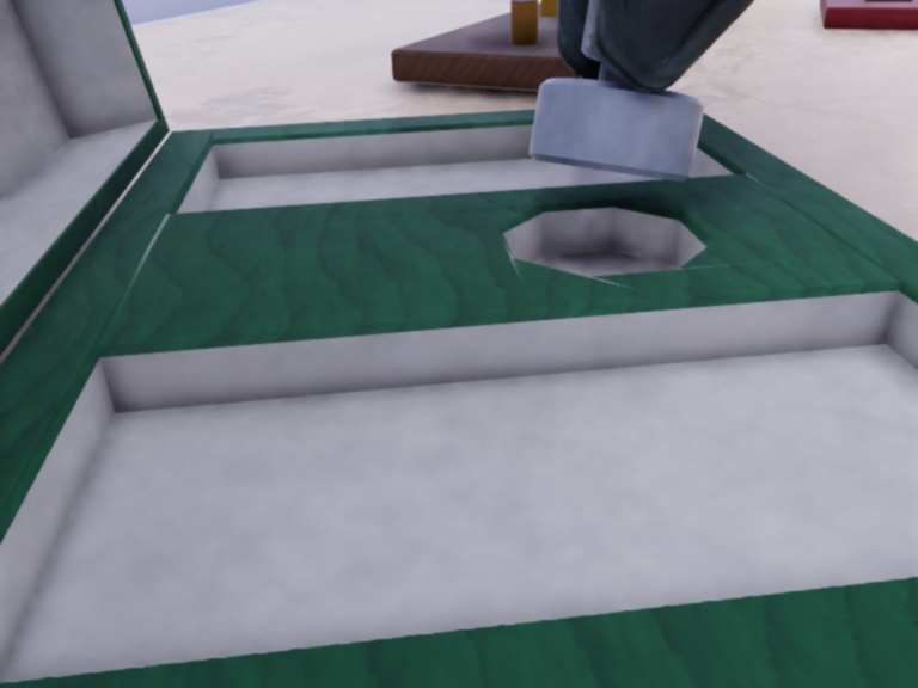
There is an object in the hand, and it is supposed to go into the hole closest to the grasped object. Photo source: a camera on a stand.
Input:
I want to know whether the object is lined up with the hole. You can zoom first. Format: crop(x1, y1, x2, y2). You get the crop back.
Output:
crop(440, 0, 770, 330)
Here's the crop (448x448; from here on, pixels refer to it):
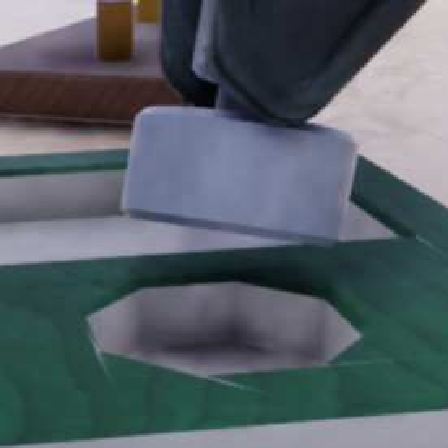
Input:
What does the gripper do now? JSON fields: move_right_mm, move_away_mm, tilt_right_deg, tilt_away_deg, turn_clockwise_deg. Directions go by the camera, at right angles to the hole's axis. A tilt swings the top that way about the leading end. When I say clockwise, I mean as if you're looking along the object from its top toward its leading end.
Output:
{"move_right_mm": -0.4, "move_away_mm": -11.0, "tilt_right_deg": -7, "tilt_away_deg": -17, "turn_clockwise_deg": 0}
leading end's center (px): (227, 232)
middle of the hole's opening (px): (220, 318)
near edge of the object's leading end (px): (232, 233)
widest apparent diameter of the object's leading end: 221 px
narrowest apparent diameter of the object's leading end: 3 px
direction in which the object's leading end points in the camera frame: [-0.14, 0.96, 0.22]
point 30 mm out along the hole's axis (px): (234, 38)
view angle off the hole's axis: 69 deg
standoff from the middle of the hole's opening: 6.7 mm
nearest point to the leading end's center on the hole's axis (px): (223, 261)
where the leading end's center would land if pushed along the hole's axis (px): (225, 286)
